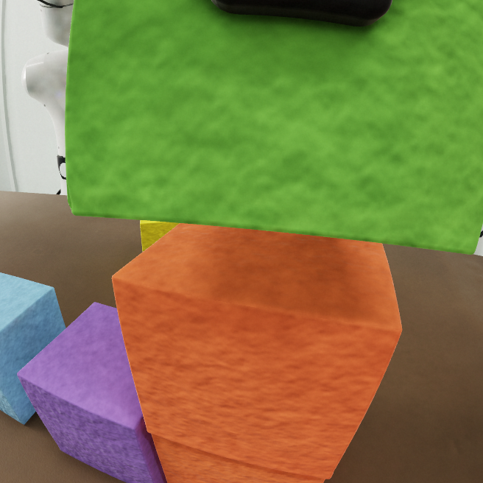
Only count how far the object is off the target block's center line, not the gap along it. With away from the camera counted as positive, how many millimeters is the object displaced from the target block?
-11.0 mm

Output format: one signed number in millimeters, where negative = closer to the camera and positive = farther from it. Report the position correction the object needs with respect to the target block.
11.0

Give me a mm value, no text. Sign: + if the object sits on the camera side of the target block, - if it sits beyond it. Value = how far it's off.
11.0

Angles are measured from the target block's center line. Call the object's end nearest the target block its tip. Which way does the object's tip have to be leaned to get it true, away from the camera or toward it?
Away

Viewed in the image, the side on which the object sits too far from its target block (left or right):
Left

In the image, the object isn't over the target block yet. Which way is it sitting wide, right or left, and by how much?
Left, 0.9 mm

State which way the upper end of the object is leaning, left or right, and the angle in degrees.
Right, 2 degrees

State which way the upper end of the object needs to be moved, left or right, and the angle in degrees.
Left, 2 degrees
